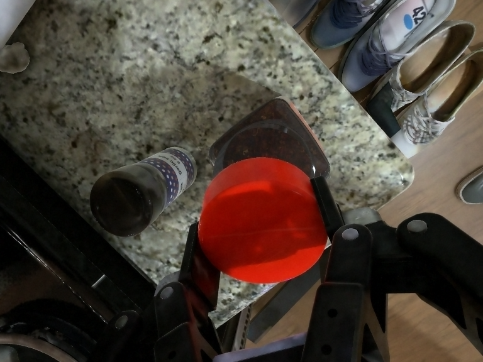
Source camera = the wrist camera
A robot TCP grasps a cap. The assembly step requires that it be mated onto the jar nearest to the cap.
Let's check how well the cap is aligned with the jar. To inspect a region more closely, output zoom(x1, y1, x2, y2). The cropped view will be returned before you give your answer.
zoom(160, 80, 390, 310)
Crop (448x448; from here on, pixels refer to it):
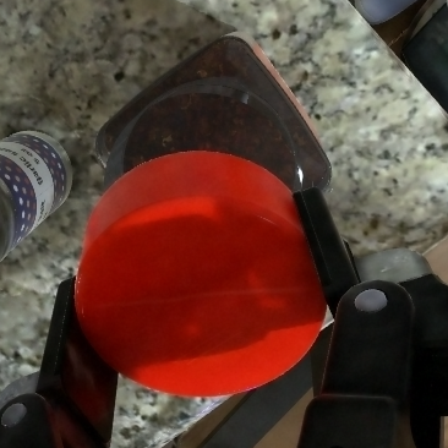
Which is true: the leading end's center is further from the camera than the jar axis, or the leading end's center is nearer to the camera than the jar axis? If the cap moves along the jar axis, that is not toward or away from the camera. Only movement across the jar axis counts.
Further
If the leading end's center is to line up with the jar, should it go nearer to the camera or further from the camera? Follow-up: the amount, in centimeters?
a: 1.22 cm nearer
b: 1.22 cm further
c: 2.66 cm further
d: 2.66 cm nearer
a
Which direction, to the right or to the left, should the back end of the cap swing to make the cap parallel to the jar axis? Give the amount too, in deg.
Left, 10 deg
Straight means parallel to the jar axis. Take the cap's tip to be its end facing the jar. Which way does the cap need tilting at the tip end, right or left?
Right
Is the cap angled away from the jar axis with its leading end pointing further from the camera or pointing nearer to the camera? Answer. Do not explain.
Nearer
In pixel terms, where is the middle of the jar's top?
(199, 192)
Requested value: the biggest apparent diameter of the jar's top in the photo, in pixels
199 px
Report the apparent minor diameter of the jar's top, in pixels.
190 px
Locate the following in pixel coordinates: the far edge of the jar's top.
(172, 280)
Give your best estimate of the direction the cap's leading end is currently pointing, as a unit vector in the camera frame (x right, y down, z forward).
[0.03, -0.49, 0.87]
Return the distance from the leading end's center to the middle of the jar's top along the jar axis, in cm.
0.83 cm
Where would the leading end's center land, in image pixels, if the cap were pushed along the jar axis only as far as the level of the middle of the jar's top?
(199, 240)
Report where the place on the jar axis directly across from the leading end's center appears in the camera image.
(196, 201)
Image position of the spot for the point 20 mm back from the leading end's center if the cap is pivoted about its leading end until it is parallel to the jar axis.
(187, 284)
